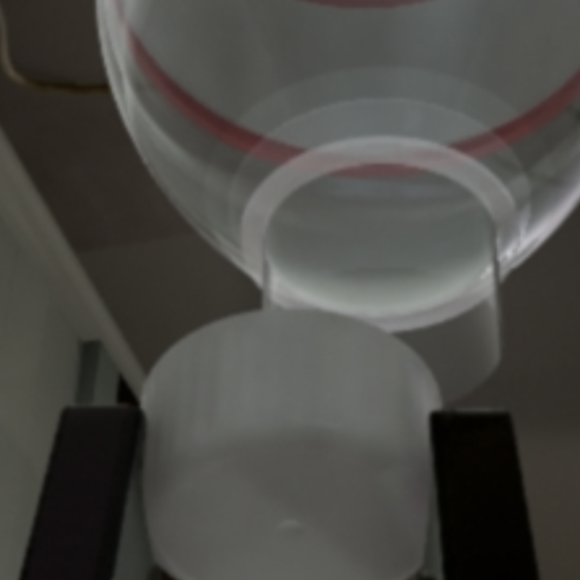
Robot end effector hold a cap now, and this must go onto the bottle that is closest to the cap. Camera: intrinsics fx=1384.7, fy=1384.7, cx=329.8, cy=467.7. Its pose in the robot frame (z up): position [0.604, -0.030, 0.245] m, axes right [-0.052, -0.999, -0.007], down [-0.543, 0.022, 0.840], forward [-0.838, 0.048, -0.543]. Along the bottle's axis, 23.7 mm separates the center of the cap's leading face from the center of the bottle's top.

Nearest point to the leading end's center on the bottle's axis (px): x=383, y=439
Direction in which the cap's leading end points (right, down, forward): [-0.01, -0.77, 0.64]
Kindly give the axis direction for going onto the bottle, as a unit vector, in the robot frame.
[0.00, 0.00, -1.00]
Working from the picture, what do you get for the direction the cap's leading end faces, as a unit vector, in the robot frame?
[-0.12, 0.02, -0.99]
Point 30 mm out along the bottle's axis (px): x=384, y=497
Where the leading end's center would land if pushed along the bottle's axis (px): x=296, y=224
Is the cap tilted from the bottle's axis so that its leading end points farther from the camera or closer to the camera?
Farther
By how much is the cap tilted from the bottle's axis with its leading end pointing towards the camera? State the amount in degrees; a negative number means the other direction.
-6.9
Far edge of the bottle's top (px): x=376, y=336
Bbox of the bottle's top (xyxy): [239, 144, 520, 336]
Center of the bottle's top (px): x=380, y=248
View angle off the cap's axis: 48.1 degrees
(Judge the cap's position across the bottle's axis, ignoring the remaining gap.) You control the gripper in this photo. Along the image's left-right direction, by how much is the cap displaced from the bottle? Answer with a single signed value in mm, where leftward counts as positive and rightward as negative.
+8.5 mm
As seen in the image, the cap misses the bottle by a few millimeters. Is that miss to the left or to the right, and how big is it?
To the left, 8.5 mm
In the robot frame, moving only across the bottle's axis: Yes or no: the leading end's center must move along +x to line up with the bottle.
No
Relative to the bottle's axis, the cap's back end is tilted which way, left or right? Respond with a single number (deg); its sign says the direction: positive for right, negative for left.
1.0
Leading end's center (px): x=291, y=417
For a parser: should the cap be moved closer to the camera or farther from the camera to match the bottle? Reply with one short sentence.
It should be moved farther from the camera.
